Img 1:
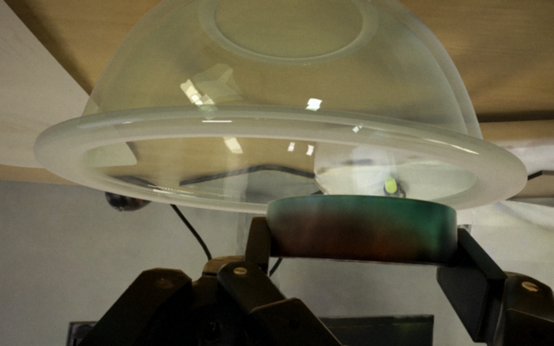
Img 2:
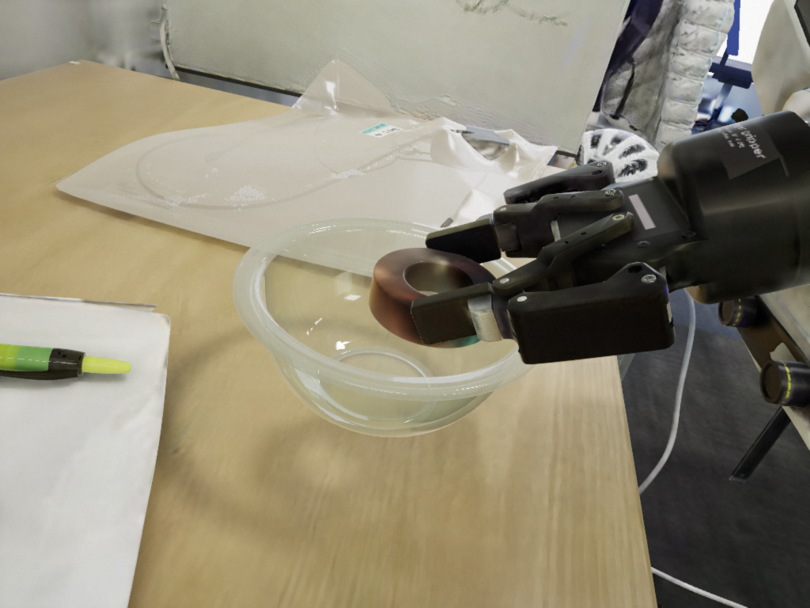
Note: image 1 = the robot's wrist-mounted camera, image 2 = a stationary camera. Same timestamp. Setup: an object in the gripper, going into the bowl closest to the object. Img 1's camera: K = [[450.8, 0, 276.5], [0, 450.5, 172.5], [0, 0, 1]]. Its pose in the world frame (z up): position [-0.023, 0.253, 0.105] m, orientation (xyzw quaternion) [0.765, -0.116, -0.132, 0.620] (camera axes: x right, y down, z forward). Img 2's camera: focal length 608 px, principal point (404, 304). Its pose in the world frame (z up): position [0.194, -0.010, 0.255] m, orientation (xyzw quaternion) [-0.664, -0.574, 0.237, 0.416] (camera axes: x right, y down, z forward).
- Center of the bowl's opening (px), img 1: (278, 192)
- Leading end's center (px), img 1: (358, 208)
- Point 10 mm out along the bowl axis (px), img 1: (276, 217)
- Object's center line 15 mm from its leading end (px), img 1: (357, 250)
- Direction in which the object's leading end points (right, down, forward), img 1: [0.06, -0.98, 0.20]
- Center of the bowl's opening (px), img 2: (396, 285)
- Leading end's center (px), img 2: (431, 309)
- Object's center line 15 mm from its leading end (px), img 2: (436, 285)
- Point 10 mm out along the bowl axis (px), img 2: (399, 270)
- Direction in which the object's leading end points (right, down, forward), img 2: [-0.16, 0.83, 0.54]
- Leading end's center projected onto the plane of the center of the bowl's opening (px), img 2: (428, 321)
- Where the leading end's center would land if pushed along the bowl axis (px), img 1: (358, 188)

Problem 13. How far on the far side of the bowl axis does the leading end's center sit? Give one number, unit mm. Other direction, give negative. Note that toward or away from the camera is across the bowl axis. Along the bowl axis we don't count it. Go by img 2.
-29

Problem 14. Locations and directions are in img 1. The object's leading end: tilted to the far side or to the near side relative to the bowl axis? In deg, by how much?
0 degrees
